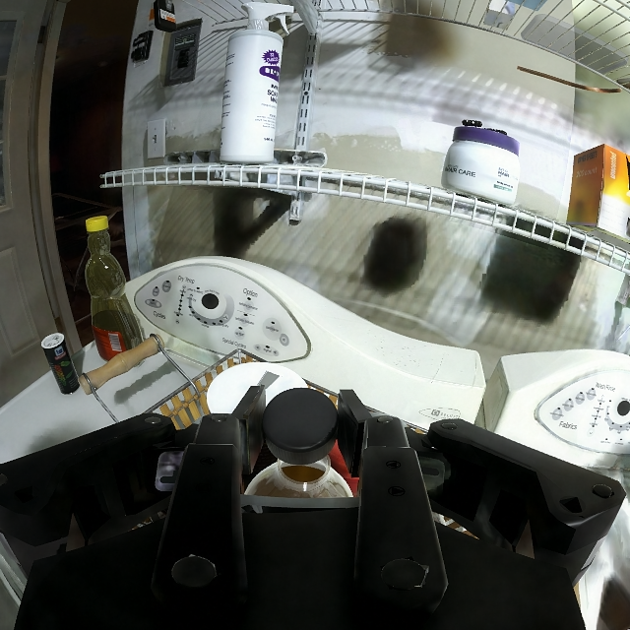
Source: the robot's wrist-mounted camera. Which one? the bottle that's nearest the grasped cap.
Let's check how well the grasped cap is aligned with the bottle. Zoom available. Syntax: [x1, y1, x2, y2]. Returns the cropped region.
[230, 350, 410, 530]
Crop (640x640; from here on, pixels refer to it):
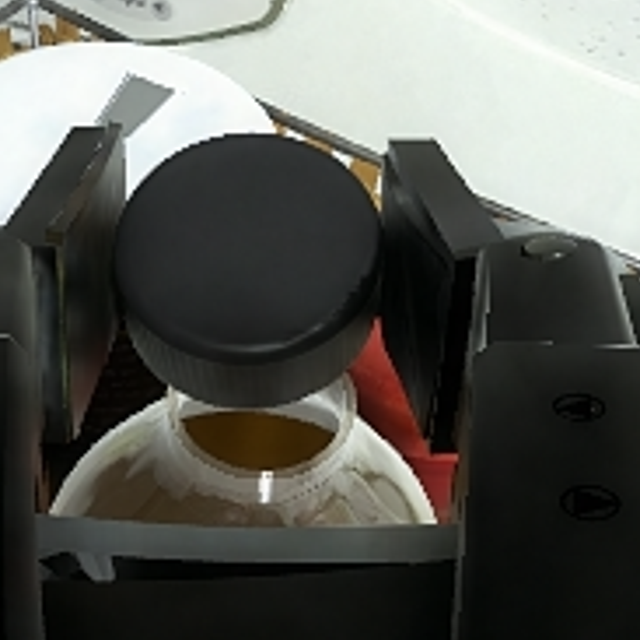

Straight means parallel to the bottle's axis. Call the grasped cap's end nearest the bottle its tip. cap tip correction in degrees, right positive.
-3

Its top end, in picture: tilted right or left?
left

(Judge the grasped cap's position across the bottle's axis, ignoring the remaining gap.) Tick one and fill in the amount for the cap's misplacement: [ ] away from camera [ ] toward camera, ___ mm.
Toward camera, 4.6 mm

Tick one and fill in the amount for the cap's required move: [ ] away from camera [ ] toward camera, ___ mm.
Away from camera, 4.6 mm

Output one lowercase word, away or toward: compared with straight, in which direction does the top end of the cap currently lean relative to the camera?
toward
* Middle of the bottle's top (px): (261, 398)
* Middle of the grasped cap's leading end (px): (251, 294)
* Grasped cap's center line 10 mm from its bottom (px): (250, 251)
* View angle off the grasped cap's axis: 28°
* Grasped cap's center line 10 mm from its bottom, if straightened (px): (258, 237)
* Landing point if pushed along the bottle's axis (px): (236, 422)
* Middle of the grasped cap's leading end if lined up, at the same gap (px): (279, 268)
